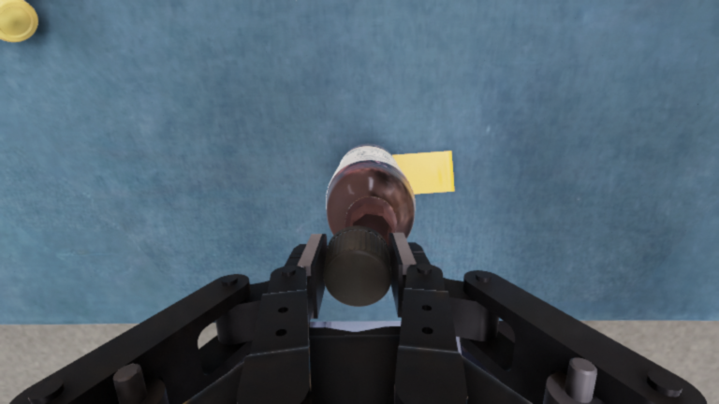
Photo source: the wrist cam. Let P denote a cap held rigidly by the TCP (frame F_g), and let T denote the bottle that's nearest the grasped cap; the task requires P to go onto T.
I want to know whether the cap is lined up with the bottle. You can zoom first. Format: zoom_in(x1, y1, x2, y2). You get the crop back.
zoom_in(280, 170, 420, 310)
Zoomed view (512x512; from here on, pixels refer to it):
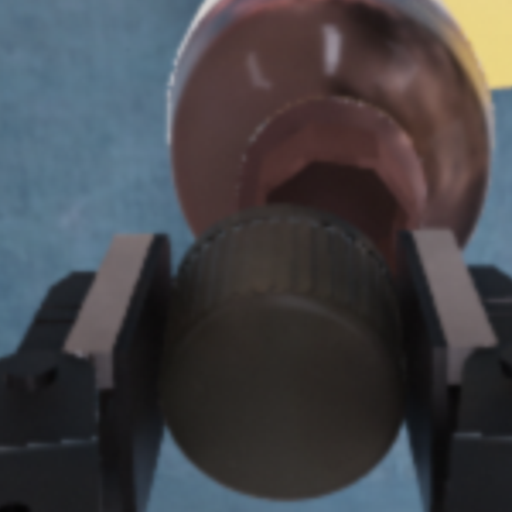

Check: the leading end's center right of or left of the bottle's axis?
Left

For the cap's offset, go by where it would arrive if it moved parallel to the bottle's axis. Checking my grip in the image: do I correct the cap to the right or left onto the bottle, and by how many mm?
Right, 7 mm

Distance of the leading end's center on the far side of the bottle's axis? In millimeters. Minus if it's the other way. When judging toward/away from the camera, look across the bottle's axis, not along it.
3

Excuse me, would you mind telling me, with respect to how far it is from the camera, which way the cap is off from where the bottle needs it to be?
Too far from the camera

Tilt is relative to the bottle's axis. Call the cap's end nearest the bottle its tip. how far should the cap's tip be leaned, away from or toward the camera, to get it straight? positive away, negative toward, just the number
+11°

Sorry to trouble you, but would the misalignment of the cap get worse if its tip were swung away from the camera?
No

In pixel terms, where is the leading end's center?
(284, 308)

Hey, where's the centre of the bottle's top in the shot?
(333, 232)

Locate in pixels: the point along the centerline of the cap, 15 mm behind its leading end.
(283, 380)

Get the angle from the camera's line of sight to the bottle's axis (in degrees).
20°

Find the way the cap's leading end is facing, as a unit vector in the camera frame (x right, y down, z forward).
[0.01, -0.42, 0.91]

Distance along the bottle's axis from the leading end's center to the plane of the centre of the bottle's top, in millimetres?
19 mm

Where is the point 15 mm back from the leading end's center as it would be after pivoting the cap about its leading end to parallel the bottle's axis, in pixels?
(282, 359)

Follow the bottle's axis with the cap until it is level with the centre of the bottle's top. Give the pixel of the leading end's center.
(287, 254)
